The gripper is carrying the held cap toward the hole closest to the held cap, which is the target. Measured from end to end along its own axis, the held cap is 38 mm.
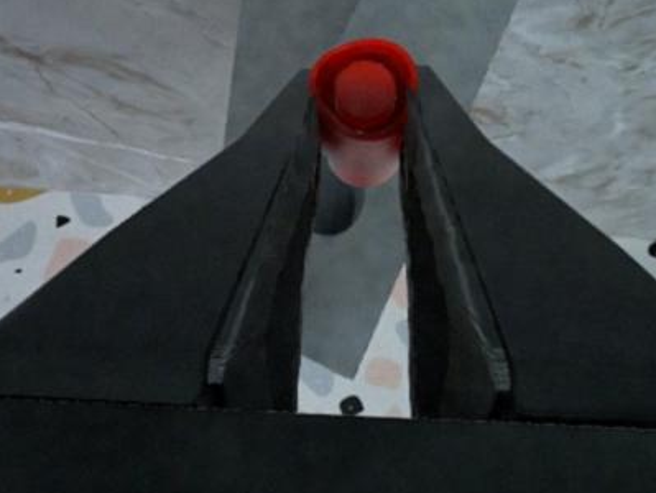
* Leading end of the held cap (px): (364, 151)
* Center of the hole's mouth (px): (325, 194)
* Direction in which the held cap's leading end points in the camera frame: [0.05, 0.31, 0.95]
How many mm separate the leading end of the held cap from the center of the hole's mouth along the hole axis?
Hard to tell from nearly end-on: roughly 23 to 42 mm. A side view would settle it.
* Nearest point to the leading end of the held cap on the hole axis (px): (348, 157)
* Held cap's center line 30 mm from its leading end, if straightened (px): (396, 104)
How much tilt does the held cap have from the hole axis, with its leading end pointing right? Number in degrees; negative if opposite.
+10
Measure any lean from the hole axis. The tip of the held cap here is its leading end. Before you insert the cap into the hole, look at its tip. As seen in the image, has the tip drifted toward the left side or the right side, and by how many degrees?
The right side, 10 degrees
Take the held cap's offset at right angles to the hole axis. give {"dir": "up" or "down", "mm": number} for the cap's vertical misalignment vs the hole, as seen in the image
{"dir": "up", "mm": 1.5}
